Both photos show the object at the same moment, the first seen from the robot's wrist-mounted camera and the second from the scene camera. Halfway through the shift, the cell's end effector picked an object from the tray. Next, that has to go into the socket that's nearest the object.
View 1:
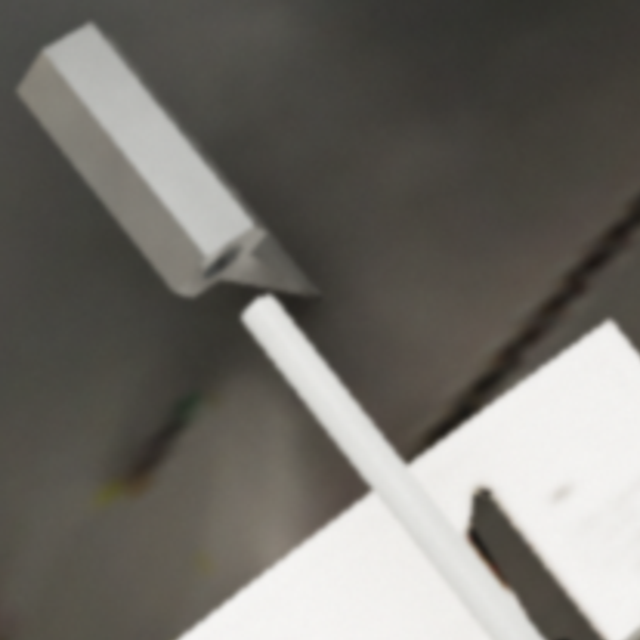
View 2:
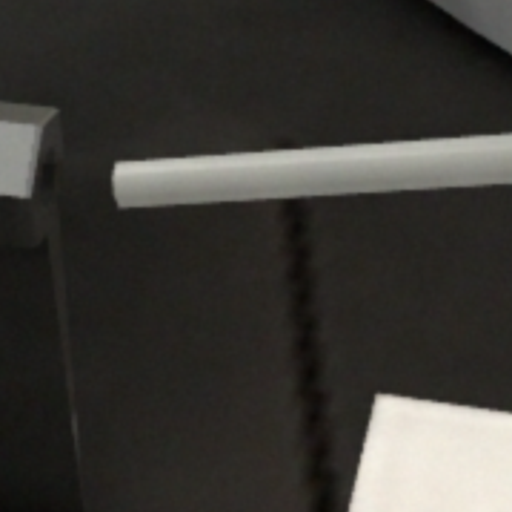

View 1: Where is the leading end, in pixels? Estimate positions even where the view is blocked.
(258, 308)
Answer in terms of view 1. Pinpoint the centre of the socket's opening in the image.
(222, 262)
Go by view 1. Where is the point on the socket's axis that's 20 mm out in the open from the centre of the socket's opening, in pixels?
(327, 392)
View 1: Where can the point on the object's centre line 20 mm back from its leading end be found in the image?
(356, 435)
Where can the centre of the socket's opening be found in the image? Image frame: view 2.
(48, 177)
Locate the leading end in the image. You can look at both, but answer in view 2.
(120, 185)
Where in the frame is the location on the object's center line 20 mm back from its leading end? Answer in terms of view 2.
(328, 171)
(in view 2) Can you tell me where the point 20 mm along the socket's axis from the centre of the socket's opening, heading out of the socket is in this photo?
(256, 202)
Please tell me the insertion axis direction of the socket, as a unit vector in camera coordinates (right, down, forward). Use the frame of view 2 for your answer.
[-0.96, -0.10, 0.25]
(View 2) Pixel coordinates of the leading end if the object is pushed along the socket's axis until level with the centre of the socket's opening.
(47, 176)
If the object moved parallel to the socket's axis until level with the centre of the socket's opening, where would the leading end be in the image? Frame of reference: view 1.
(221, 262)
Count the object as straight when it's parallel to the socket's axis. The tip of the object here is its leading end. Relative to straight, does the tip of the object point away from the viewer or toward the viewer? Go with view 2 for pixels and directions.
away
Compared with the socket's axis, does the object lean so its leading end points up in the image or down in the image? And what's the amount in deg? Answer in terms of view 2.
10° down
